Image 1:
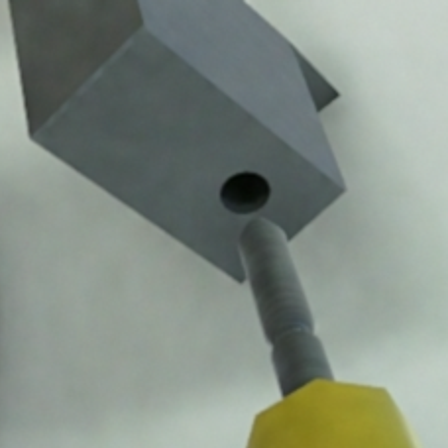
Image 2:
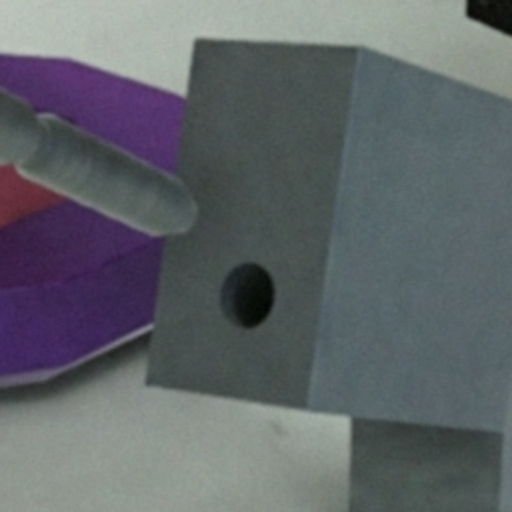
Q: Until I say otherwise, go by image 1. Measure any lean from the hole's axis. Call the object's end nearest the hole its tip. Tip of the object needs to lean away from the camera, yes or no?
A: No
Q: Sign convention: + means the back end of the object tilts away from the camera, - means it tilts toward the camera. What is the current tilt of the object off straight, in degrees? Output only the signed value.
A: -9
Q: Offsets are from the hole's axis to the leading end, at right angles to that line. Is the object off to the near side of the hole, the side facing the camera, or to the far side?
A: near
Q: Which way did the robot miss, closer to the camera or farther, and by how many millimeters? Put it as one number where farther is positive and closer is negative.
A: -7.5 mm
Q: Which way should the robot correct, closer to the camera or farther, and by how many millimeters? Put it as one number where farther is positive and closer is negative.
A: +7.5 mm
